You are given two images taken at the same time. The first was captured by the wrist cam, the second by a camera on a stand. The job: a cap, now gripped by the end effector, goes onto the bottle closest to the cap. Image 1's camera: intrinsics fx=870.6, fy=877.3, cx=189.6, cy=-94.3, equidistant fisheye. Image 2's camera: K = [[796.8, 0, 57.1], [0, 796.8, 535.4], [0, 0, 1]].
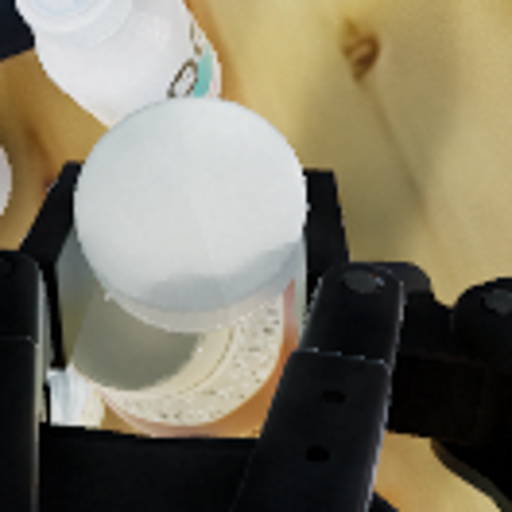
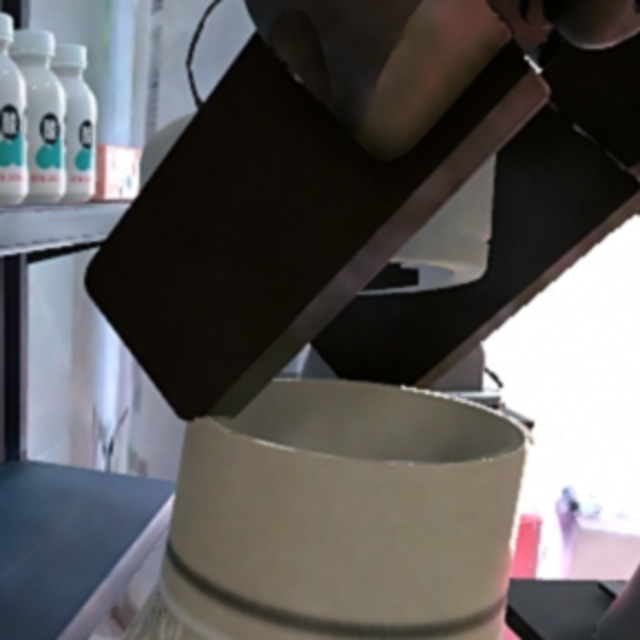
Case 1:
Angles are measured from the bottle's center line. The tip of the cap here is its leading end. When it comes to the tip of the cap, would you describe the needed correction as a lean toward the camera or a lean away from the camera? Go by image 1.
Toward

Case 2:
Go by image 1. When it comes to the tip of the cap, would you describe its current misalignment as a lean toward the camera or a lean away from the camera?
Away

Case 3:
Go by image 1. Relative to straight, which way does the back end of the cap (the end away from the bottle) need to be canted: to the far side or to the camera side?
Far side

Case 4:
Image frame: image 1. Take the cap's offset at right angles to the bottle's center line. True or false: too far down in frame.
False

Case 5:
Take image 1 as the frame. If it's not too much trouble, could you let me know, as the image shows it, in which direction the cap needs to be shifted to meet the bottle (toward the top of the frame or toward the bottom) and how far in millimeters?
Toward the bottom of the frame, 19 mm

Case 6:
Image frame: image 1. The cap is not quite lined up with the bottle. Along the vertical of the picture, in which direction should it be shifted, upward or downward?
Downward

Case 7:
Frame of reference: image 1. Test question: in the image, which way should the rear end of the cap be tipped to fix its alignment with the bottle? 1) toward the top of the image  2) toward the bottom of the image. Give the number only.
2

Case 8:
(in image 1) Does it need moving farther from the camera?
Yes.
